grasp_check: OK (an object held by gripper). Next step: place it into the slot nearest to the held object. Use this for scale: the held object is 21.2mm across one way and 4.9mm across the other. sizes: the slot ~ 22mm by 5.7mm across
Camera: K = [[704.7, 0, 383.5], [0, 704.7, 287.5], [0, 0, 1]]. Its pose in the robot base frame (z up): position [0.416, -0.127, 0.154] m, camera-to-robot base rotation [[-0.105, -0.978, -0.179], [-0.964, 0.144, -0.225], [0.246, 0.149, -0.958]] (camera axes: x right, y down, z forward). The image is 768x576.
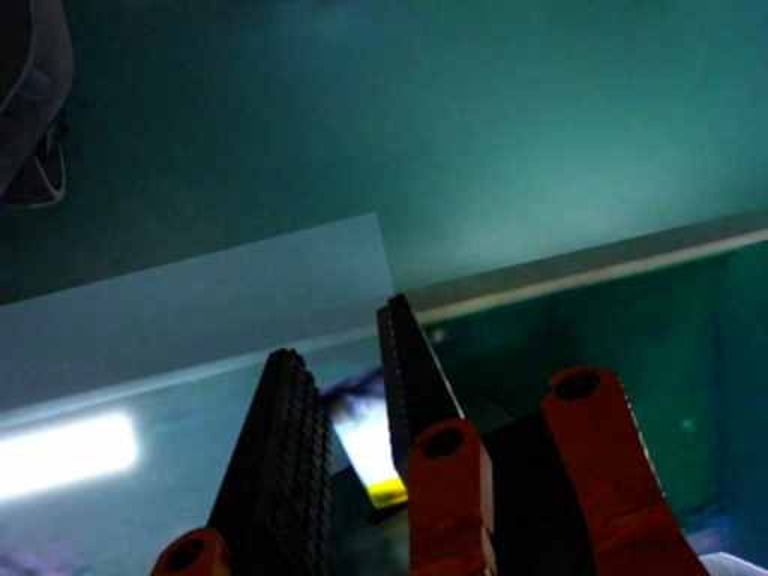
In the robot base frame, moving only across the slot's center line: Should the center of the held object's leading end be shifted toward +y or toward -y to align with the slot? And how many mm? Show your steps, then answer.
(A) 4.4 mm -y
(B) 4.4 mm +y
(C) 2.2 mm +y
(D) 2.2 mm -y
Move to the right ≈ -2.5 mm, along [0.31, -0.95, 0.07]
Move further from the camera ≈ 2.0 mm, along [0.02, -0.07, -1.00]
y: -2.5 × -0.95 + 2.0 × -0.07 = 2.2 mm
Answer: C
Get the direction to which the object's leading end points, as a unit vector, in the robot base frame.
[-0.94, -0.32, 0.07]
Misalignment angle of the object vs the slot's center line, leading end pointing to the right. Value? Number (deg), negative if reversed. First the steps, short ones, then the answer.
Leading end at (415, 496)
30 mm back along its center line: (361, 387)
If it were straight, that would be at (365, 388)
The difference has a component of 2.8 px to the left
At about 4.39 px/mm, that's 2.8 / 4.39 = 0.6 mm
Its back end leans asin(0.6 / 30) = 1° that way, so its leading end points to the right
Answer: +1
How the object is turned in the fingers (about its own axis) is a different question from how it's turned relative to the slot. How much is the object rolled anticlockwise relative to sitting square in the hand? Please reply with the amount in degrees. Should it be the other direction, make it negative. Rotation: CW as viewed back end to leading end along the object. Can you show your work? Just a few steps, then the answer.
Across its leading end, its midline runs from (377, 507) to (455, 484)
Square in the fingers, that would run from (375, 513) to (456, 479)
So it's rolled about 14° clockwise
Answer: -14
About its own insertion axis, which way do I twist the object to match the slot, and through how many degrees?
Counterclockwise, through 30 degrees.
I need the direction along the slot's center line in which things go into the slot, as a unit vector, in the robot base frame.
[-0.95, -0.31, 0.00]
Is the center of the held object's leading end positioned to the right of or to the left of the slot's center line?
right
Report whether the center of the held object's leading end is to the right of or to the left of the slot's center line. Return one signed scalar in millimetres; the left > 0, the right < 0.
-2.5
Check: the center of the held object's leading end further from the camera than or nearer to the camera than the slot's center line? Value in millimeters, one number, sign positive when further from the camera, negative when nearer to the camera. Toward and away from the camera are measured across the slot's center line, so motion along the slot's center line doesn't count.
-2.0
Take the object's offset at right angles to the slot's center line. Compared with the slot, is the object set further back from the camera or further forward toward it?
Further forward
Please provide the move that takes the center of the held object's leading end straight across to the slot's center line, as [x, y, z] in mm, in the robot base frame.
[-0.7, 2.2, -2.2]
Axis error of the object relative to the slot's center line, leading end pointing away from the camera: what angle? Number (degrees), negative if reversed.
-4
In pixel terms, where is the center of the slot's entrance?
(406, 500)
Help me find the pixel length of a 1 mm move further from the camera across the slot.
2.2
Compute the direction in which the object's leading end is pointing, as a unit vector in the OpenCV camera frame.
[0.43, 0.89, 0.18]
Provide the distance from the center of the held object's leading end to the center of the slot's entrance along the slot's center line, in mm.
1.2
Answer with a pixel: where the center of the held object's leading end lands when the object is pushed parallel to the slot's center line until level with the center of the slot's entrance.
(417, 500)
